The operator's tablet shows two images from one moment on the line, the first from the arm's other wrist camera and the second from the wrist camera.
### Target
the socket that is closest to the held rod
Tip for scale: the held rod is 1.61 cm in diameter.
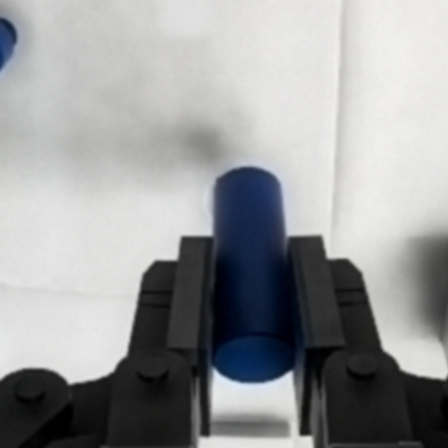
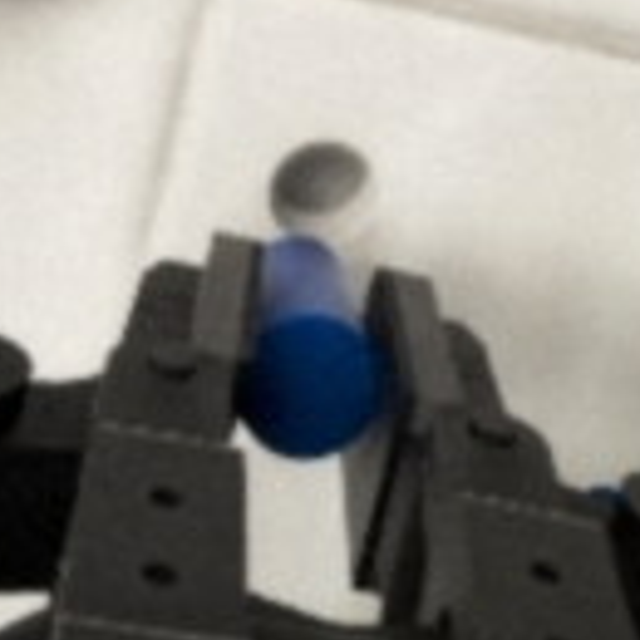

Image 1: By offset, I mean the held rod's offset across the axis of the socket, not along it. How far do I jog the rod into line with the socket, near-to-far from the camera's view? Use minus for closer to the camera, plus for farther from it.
+11 mm

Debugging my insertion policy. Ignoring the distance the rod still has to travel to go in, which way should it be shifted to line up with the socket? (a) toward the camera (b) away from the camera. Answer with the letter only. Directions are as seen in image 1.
b

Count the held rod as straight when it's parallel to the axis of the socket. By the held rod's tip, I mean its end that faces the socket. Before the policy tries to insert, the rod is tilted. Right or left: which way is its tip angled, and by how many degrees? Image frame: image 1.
Left, 4 degrees

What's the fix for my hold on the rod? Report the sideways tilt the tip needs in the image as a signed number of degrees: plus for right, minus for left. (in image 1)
4°

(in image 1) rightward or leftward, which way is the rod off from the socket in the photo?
rightward

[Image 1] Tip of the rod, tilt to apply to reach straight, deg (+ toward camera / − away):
-10°

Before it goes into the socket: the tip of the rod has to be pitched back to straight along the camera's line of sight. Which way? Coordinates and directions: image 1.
Away from the lens
